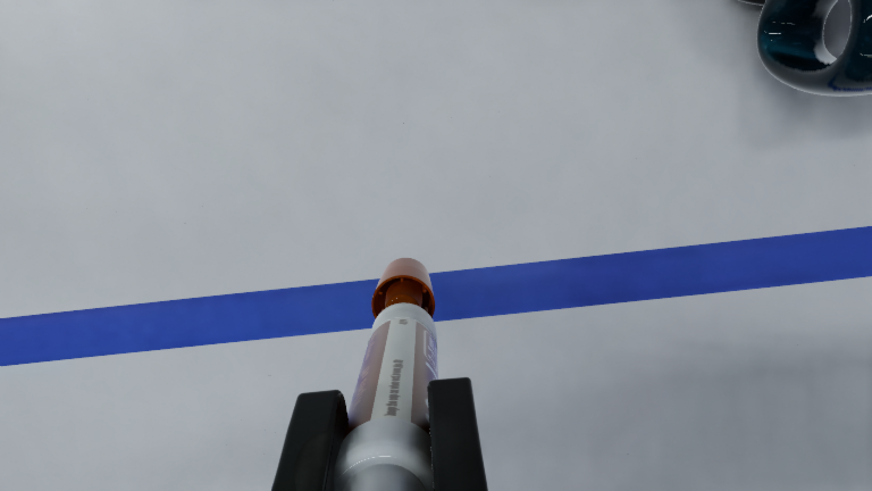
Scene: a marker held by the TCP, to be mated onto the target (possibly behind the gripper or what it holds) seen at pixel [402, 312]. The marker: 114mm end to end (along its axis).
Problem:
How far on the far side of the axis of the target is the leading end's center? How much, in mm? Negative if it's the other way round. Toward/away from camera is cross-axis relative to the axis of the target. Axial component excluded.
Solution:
+4
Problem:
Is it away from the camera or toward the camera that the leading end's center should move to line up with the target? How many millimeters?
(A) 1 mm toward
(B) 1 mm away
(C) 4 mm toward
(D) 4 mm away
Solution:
C
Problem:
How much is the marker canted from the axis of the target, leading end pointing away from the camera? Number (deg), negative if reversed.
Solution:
+8
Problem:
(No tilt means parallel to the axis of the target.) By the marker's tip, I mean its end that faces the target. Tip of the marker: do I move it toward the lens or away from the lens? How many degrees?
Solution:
Toward the lens, 8°
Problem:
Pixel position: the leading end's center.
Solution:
[404, 334]
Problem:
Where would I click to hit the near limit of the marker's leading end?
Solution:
[407, 302]
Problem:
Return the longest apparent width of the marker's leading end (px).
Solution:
65 px
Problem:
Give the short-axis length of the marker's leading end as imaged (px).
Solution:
63 px
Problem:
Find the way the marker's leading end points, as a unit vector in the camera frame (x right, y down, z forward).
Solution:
[-0.02, -0.14, 0.99]
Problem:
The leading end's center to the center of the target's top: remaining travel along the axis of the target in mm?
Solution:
6 mm
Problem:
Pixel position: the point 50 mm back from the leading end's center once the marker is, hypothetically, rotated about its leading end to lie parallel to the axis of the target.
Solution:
[393, 432]
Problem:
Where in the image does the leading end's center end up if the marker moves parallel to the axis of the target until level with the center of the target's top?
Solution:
[405, 325]
